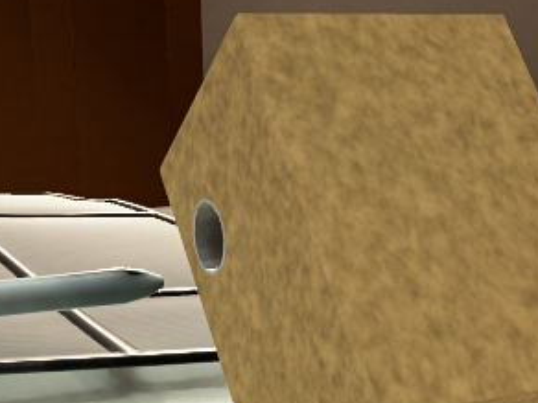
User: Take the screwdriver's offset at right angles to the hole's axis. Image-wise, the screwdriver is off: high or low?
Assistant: Low
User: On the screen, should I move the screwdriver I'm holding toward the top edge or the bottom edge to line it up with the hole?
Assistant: top
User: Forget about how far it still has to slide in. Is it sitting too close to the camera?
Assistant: Yes
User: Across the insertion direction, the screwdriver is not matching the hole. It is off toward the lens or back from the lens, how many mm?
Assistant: Toward the lens, 2.4 mm.
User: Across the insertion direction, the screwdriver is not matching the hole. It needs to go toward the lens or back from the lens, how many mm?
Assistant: Back from the lens, 2.4 mm.
